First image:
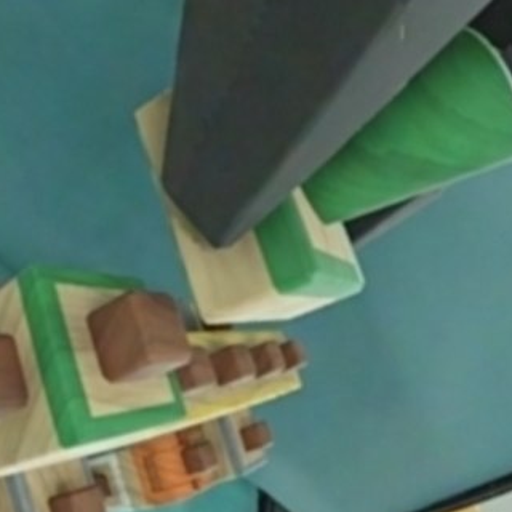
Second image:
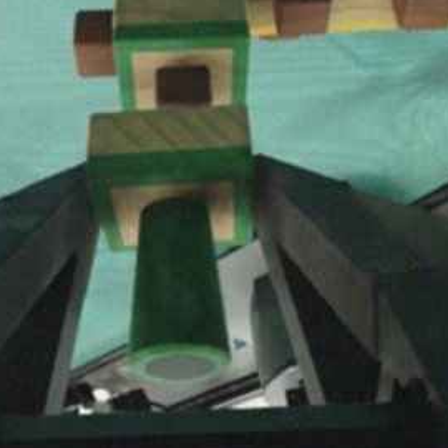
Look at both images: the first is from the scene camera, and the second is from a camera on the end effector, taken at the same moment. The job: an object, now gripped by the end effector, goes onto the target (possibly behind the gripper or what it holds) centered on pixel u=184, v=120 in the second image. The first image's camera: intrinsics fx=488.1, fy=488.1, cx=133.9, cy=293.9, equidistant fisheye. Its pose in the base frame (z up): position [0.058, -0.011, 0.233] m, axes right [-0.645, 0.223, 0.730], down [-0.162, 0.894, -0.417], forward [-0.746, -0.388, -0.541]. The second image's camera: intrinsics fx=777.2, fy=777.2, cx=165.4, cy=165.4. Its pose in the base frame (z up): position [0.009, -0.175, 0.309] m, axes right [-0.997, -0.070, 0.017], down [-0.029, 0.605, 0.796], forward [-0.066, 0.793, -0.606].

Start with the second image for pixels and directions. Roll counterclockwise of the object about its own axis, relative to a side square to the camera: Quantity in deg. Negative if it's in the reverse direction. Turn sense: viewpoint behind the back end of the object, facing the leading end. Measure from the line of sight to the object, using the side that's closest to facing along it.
3
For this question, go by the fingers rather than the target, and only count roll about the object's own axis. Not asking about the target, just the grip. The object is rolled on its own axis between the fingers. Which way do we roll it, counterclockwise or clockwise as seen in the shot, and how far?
Clockwise, 2°
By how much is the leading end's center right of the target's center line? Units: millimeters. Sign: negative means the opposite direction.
-2.8
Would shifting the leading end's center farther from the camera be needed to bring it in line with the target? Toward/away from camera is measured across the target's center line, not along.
Yes
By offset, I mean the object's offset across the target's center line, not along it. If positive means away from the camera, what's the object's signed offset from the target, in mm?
-9.3 mm
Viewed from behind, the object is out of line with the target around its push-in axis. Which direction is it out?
Counterclockwise
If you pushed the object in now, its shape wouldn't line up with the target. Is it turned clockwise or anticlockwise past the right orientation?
It's turned anticlockwise past it.
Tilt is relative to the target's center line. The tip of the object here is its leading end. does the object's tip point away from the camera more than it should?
no
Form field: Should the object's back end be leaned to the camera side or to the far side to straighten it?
The back end should be leaned 4° to the camera side.
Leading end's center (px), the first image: [216, 226]
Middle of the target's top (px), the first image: [166, 323]
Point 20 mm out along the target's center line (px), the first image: [267, 271]
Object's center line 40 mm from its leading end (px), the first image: [456, 108]
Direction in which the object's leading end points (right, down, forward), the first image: [-0.75, 0.35, 0.56]
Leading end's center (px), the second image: [172, 150]
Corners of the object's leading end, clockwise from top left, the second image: [86, 110], [248, 99], [246, 185], [109, 193]
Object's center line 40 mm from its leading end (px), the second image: [178, 330]
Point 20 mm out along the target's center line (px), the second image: [187, 190]
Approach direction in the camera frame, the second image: [-0.02, -0.80, 0.61]
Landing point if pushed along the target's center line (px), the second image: [171, 94]
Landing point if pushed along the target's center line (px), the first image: [139, 272]
